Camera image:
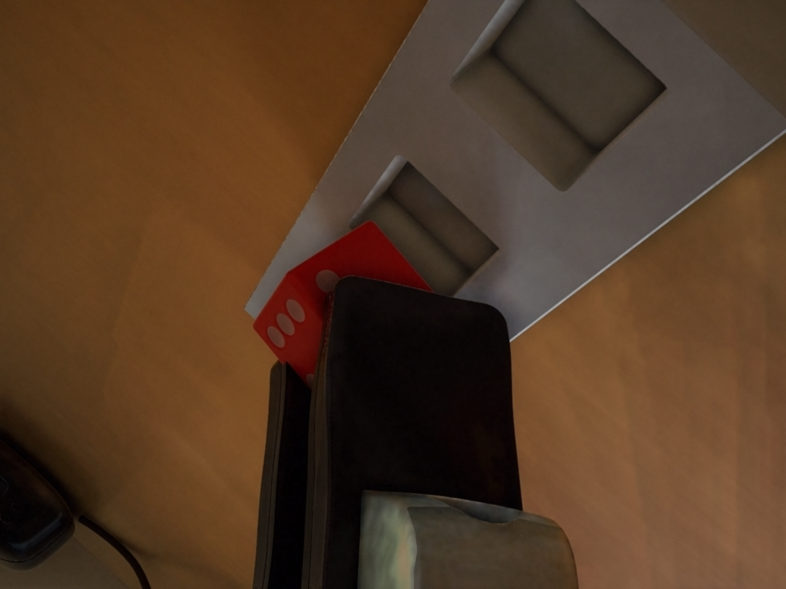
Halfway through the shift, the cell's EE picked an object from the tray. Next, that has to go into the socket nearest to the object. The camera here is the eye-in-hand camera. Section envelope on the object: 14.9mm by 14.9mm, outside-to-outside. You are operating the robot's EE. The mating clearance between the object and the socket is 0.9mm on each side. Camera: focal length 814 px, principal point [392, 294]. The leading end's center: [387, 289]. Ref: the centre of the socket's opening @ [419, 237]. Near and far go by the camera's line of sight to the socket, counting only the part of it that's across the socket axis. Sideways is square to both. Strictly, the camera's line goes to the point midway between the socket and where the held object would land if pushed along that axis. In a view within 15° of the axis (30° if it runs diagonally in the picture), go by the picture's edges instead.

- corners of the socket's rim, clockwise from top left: [398, 151], [502, 251], [438, 312], [346, 225]
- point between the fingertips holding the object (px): [380, 336]
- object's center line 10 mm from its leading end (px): [333, 328]
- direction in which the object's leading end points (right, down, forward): [0.64, -0.48, 0.60]
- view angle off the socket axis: 49 degrees
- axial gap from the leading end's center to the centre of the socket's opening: 4 mm
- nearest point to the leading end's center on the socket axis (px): [403, 253]
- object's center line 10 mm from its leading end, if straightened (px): [340, 335]
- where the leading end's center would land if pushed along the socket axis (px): [402, 273]
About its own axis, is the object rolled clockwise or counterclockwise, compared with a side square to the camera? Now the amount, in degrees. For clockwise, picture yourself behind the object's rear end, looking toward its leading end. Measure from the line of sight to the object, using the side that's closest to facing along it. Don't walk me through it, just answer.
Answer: counterclockwise, 7 degrees
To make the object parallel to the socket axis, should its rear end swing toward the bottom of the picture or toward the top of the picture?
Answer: down
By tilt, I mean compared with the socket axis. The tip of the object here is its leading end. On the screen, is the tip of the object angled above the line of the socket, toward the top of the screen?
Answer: No
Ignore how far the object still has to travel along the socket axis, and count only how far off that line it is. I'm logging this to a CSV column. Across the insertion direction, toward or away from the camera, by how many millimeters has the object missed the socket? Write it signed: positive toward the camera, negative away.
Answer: -8
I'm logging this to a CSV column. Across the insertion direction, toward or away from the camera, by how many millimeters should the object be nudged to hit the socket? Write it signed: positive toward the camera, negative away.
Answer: 8
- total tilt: 7 degrees
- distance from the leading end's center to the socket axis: 8 mm
